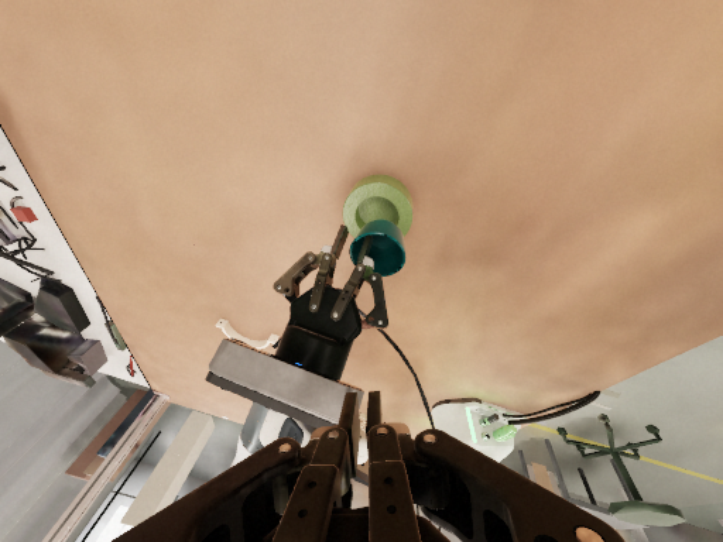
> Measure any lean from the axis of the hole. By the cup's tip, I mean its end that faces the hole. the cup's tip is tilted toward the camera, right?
yes
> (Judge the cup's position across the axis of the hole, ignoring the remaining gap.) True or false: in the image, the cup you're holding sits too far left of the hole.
False
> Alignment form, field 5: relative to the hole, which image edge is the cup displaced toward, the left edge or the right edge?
Right edge
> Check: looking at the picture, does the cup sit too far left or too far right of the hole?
Too far right
